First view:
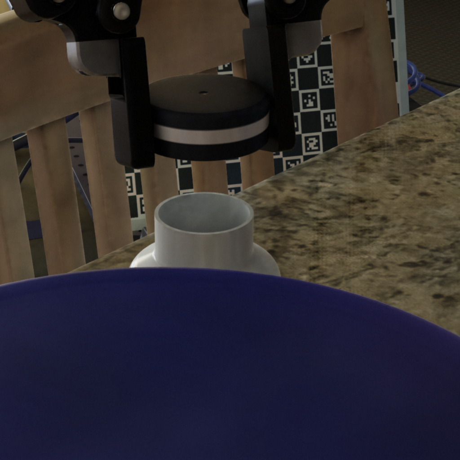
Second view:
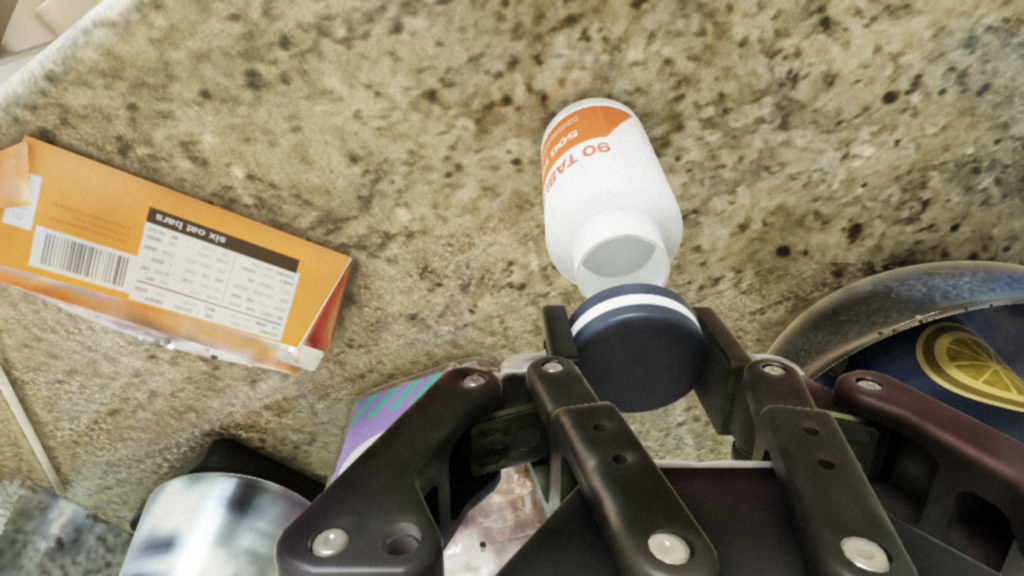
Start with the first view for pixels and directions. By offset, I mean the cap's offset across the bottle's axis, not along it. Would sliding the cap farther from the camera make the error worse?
No
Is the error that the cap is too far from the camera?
No
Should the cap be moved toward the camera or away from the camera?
away from the camera
